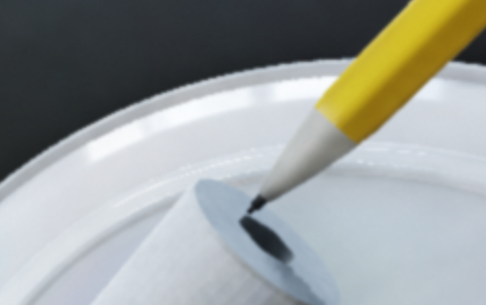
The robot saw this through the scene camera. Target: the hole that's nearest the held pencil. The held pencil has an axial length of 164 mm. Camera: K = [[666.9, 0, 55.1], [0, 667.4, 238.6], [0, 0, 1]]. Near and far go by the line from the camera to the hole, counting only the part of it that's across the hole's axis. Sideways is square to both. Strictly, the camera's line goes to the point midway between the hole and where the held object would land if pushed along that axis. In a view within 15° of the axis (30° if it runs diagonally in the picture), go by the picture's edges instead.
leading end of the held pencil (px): (248, 212)
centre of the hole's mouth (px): (267, 239)
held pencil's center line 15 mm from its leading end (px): (347, 114)
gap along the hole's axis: 0.9 mm
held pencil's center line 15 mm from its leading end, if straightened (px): (342, 110)
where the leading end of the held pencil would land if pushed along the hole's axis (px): (243, 218)
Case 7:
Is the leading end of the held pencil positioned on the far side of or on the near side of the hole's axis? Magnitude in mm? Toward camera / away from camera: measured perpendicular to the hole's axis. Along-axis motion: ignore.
0.2 mm to the far side
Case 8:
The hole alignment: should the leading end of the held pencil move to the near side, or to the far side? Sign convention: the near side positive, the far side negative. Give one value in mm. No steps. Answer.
0.2
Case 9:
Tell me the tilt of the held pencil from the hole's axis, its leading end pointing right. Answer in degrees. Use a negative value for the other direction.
-2
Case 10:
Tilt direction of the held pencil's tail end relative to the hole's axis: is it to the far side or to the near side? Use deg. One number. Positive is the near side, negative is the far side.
-5
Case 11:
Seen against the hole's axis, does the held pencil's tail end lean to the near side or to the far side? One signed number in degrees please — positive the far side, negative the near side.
5
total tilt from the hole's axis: 6°
